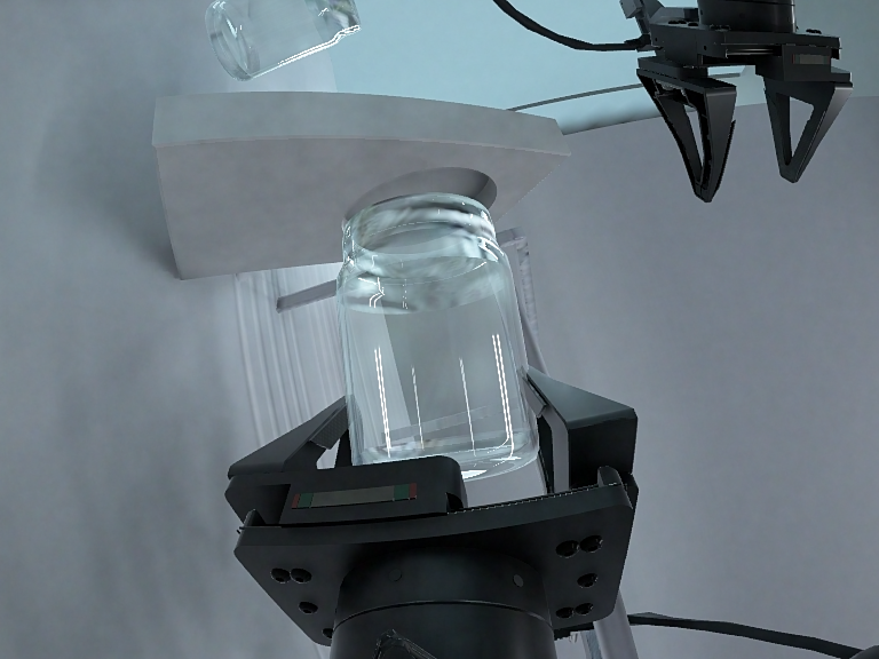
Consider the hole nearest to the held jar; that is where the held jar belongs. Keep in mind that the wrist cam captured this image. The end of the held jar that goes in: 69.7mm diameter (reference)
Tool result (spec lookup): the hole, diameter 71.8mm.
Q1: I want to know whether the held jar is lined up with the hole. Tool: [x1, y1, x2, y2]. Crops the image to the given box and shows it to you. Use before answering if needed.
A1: [160, 120, 600, 560]
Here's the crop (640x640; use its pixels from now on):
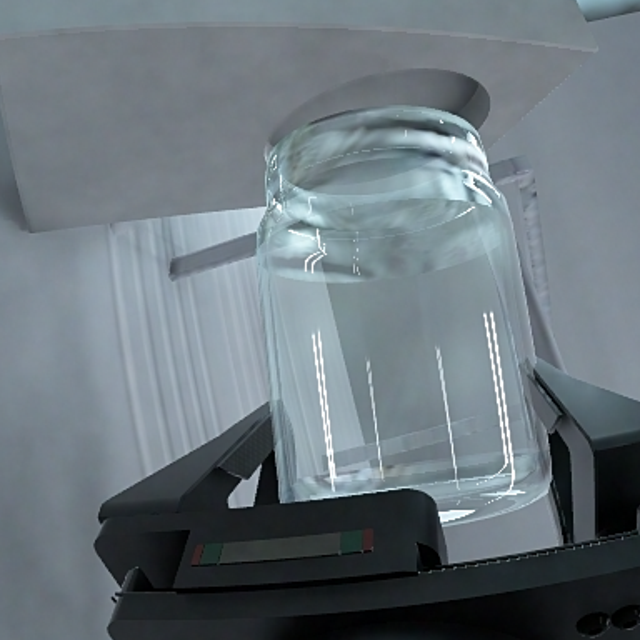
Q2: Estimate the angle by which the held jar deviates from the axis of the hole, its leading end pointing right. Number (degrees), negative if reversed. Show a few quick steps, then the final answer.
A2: Leading end at (373, 158)
50 mm back along its center line: (393, 311)
If it were straight, that would be at (414, 307)
The difference has a component of 20.9 px left
At about 3.37 px/mm, that's 20.9 / 3.37 = 6.2 mm
Its rear end leans asin(6.2 / 50) = 7° that way, so its leading end points right
Answer: 7
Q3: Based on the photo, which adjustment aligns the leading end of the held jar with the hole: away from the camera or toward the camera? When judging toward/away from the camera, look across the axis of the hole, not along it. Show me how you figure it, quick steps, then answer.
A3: Leading end at (373, 158), hole at (379, 134)
Gap along the axis ≈ 4.0 mm
Pushed straight in, it lands at (370, 147)
Its miss has a component of 10.0 px away from the camera
Scale that way ≈ 1.36 px/mm
Offset = 10.0 / 1.36 = 7.4 mm
Answer: Toward
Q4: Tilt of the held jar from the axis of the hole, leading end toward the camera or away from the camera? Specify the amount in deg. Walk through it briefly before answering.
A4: If it were straight, the held jar would be seen about 66° from end-on
It's seen about 65° from end-on
Its rear end leans 66 - 65 = 1° toward the camera, so its leading end points away from the camera
Answer: Away, 1°
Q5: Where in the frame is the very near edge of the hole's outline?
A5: (364, 76)
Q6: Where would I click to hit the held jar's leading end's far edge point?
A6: (385, 196)
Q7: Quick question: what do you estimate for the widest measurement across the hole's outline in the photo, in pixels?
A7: 232 px
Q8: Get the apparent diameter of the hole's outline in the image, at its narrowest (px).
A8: 103 px
